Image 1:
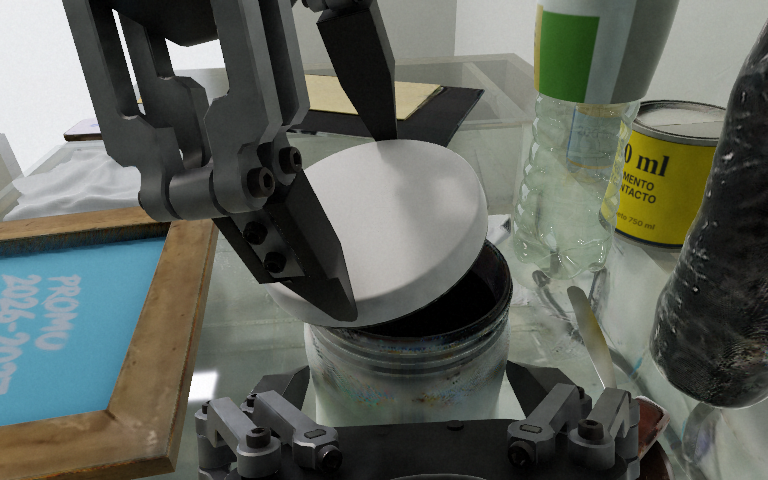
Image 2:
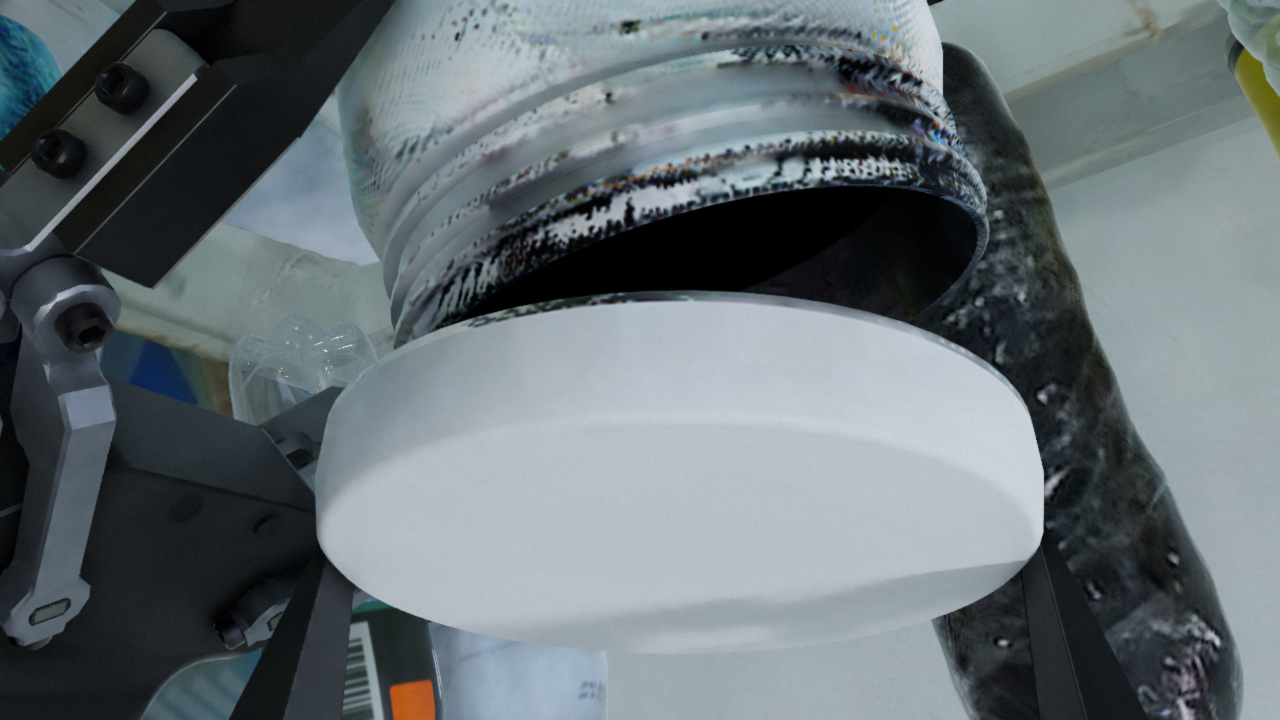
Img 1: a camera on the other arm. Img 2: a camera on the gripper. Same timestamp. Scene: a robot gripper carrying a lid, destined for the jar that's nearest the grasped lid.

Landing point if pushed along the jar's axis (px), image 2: (634, 324)
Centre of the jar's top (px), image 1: (406, 267)
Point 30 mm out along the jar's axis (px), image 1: (406, 203)
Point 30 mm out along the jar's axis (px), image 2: (759, 535)
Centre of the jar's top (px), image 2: (701, 335)
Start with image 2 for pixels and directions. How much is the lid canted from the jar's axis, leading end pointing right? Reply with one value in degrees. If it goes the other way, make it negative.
13.0
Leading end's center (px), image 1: (371, 232)
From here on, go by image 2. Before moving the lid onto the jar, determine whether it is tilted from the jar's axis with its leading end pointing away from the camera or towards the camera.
Away
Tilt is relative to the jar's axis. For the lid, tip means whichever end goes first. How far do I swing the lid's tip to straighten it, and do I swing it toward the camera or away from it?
12.2°, toward the camera
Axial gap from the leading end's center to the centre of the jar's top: 21.5 mm
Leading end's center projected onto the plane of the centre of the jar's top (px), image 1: (373, 277)
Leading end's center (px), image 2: (675, 475)
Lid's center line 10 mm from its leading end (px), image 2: (675, 550)
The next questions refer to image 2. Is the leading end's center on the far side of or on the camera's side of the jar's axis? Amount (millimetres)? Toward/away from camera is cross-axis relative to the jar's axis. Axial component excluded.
12.3 mm to the camera's side
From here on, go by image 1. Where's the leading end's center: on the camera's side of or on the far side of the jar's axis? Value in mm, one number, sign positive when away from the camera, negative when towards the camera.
-6.7
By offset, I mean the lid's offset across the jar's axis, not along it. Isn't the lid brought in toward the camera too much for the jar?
Yes
